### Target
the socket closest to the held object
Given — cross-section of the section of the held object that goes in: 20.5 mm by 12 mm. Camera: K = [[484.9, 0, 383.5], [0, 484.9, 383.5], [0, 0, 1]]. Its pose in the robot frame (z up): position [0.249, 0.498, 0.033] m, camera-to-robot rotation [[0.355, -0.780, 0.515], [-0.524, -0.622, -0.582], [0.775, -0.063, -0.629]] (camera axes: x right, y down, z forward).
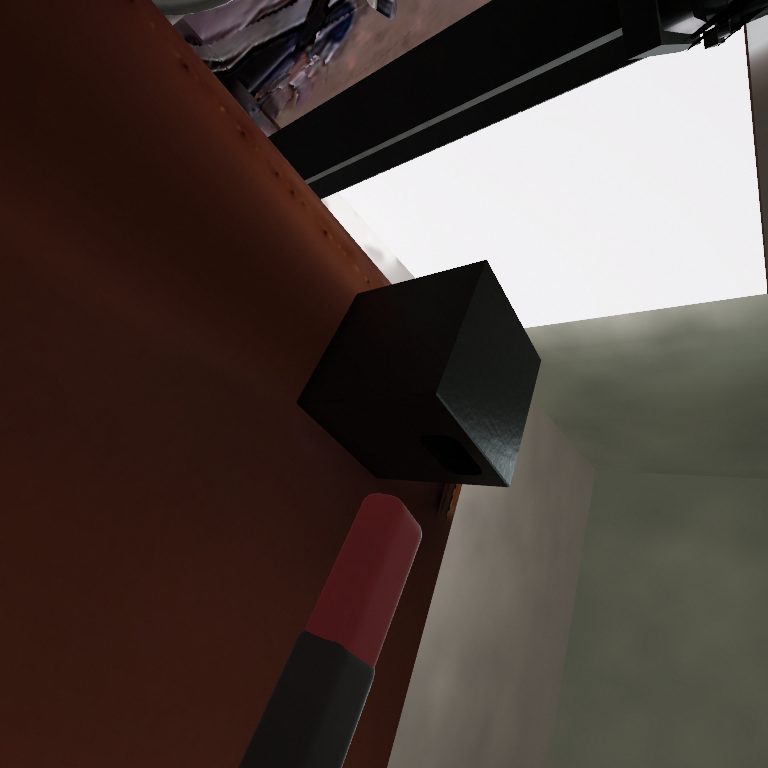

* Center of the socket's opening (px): [451, 456]
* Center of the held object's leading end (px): [397, 507]
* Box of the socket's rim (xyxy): [419, 435, 481, 475]
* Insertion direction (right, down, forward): [0.35, -0.78, 0.52]
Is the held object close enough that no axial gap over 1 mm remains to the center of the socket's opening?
No
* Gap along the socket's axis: 21.8 mm
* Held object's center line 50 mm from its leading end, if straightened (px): [317, 721]
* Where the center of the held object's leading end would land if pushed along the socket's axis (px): [423, 438]
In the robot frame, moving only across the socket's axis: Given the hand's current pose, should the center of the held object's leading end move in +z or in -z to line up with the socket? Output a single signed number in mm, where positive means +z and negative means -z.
4.8
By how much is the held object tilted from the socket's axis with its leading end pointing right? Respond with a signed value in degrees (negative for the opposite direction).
0.9
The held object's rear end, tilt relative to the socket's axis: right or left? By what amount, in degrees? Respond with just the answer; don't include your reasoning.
Left, 0.9 deg
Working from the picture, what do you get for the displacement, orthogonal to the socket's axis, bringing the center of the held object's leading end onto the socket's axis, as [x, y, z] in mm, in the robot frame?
[0.0, -9.0, 4.8]
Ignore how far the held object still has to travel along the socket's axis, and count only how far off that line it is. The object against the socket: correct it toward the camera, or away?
away
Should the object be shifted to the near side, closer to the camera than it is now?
No
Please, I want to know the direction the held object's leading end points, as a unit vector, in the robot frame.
[1.00, -0.03, 0.00]
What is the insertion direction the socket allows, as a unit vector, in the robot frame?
[1.00, 0.00, 0.00]
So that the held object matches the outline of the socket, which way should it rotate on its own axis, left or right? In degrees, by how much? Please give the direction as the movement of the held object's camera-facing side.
Left, 8.6 deg
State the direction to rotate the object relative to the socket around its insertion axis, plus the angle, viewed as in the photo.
counterclockwise, 8.6°
